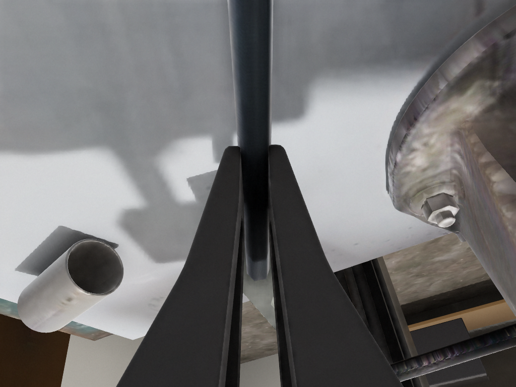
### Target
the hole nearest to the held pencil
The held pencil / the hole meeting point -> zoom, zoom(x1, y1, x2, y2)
zoom(180, 200, 330, 350)
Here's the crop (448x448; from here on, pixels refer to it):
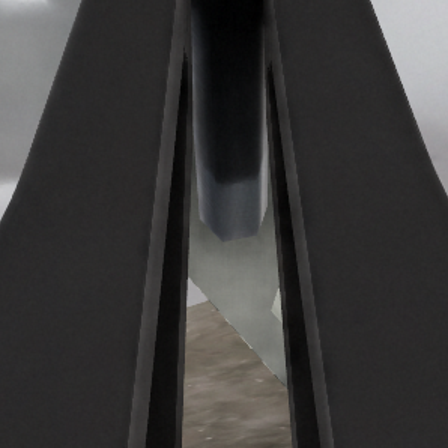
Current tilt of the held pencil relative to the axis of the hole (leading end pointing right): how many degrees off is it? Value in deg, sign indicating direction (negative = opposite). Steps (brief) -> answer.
Leading end at (233, 213)
30 mm back along its center line: (228, 41)
If it were straight, that would be at (232, 252)
The difference has a component of 4.4 px left
At about 11.46 px/mm, that's 4.4 / 11.46 = 0.4 mm
Its back end leans asin(0.4 / 30) = 1° that way, so its leading end points right
Final answer: 1
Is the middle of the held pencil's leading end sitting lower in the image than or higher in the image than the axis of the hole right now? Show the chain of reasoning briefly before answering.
Leading end at (233, 213), hole at (307, 302)
Gap along the axis ≈ 8.8 mm
Pushed straight in, it lands at (233, 205)
Its miss has a component of 96.9 px up in the image
Scale that way ≈ 8.69 px/mm
Offset = 96.9 / 8.69 = 11.2 mm
Final answer: Higher
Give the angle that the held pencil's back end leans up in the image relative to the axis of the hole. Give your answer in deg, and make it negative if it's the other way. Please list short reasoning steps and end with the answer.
Leading end at (233, 213)
30 mm back along its center line: (228, 41)
If it were straight, that would be at (232, 252)
The difference has a component of 207.4 px up in the image
At about 11.57 px/mm, that's 207.4 / 11.57 = 17.9 mm
Its back end leans asin(17.9 / 30) = 37° that way, so its leading end points down in the image
Final answer: 37
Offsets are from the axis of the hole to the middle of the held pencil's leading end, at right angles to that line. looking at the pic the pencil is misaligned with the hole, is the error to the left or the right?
to the left
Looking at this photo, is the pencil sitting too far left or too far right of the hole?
It's sitting too far left.
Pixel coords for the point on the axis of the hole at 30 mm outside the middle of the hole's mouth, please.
(328, 363)
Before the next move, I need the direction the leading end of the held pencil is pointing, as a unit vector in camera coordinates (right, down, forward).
[0.02, 0.67, 0.74]
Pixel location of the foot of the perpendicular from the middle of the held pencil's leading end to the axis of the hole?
(312, 317)
